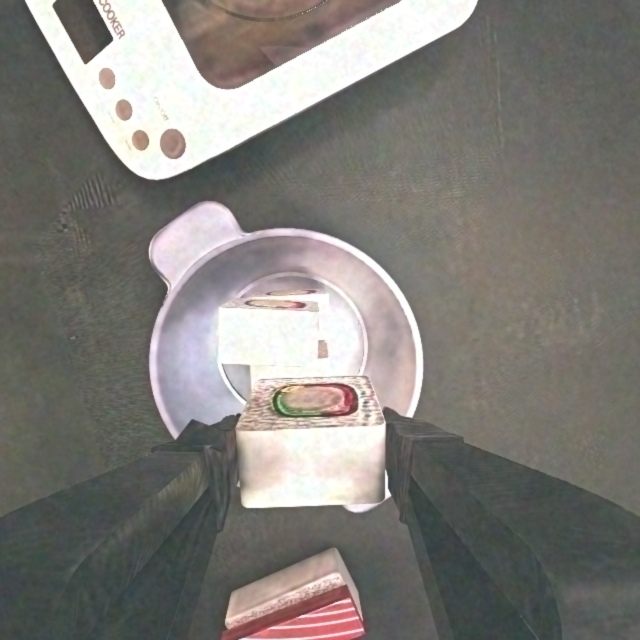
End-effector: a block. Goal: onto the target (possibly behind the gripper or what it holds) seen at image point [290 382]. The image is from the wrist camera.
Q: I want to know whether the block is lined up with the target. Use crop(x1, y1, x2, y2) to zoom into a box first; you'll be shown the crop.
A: crop(190, 300, 450, 560)
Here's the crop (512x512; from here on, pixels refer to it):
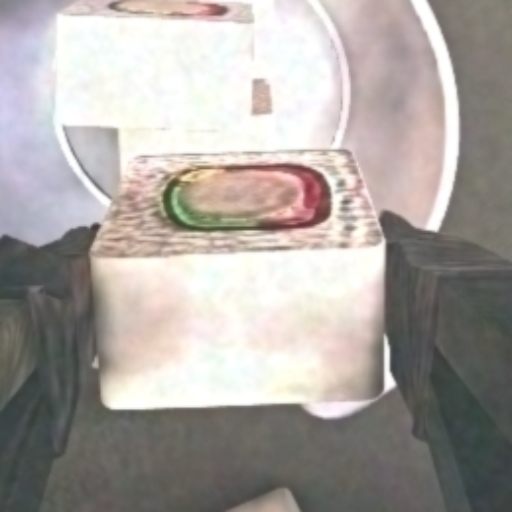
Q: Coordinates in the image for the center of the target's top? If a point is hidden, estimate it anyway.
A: (198, 161)
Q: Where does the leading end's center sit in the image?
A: (243, 209)
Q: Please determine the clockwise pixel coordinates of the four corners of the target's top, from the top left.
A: (117, 122), (271, 113), (276, 200), (124, 209)
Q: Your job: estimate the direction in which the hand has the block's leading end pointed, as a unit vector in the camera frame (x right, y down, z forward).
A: [-0.01, -0.21, 0.98]
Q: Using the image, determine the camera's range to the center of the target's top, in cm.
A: 19.5 cm
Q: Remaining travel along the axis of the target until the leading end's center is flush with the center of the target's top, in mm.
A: 53 mm
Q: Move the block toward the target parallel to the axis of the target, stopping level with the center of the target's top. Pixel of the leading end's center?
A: (238, 129)
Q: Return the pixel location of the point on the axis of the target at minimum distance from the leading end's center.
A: (187, 253)
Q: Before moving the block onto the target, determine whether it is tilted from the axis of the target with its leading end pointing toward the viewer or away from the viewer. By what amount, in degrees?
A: Toward, 4°
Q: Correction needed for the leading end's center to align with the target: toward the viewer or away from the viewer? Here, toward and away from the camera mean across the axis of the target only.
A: Away
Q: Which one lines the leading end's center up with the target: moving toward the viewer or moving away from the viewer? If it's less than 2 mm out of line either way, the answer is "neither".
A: Away
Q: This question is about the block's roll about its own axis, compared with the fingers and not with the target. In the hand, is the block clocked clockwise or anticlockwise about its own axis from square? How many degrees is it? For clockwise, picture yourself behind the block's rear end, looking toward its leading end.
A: Anticlockwise, 1°
